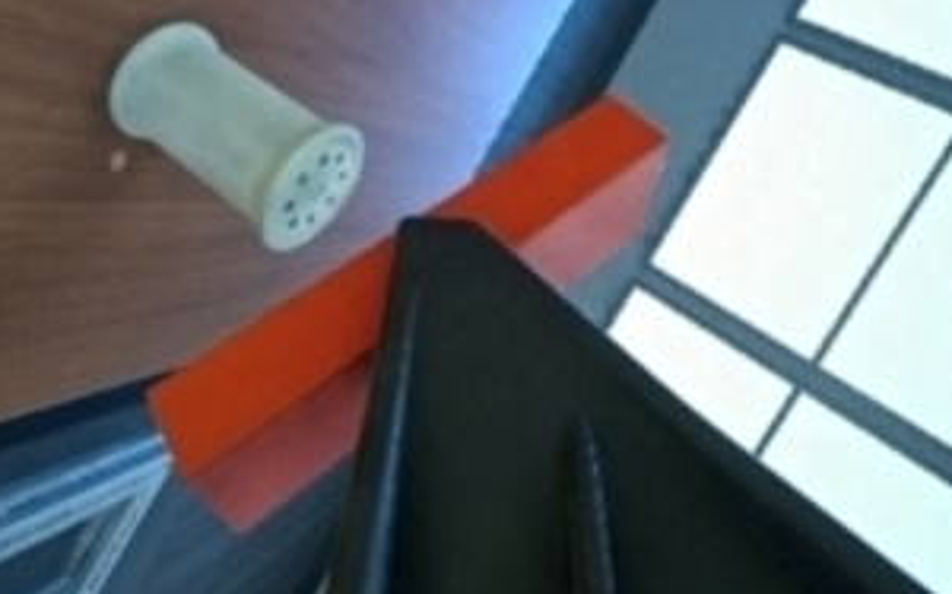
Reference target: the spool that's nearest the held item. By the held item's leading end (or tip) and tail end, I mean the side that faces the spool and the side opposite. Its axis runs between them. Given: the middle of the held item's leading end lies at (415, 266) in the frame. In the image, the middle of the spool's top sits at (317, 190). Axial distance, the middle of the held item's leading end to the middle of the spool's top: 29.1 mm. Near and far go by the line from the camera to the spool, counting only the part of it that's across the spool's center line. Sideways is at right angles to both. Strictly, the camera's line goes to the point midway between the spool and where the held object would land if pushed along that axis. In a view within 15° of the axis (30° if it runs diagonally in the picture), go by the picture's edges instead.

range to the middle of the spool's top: 13.9 cm
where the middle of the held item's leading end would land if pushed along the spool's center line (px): (294, 177)

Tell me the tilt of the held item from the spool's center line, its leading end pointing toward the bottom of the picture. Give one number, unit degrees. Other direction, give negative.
-13

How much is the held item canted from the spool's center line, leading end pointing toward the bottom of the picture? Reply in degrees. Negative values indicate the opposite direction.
-13

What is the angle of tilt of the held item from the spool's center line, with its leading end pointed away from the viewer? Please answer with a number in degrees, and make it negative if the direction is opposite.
10

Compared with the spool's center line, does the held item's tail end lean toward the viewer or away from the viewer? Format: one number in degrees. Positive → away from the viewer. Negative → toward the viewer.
-10

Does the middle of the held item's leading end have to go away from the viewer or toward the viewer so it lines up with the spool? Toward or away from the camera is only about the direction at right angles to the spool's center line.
away

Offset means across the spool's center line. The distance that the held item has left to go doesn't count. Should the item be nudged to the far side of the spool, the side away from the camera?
Yes
